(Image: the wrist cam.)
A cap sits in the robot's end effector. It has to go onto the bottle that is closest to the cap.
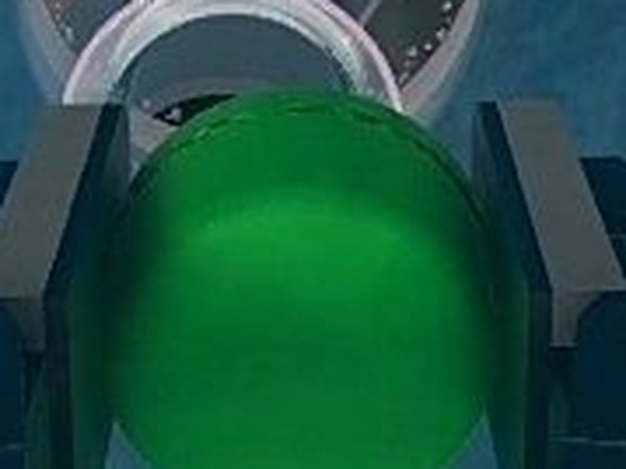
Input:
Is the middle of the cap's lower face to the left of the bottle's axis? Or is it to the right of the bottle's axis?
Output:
Right
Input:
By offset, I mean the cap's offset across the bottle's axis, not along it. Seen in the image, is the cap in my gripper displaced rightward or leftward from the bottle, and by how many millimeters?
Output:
Rightward, 6.6 mm
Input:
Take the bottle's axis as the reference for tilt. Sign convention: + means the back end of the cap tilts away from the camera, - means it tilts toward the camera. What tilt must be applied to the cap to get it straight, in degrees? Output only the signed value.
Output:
-6
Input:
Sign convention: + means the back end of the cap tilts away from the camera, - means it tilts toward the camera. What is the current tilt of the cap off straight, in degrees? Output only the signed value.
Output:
+6
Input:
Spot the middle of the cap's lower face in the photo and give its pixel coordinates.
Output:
[300, 253]
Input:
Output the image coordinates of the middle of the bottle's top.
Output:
[224, 211]
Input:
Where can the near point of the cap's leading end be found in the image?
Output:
[311, 85]
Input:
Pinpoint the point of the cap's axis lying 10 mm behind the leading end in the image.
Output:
[300, 321]
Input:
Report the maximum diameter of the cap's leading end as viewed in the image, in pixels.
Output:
371 px
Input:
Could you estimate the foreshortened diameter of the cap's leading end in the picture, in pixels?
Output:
322 px
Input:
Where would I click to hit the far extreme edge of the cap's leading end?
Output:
[289, 409]
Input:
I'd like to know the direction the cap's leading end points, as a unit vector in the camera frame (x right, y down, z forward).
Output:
[-0.05, -0.34, 0.94]
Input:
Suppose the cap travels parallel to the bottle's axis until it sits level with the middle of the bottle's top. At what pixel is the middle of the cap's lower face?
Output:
[300, 210]
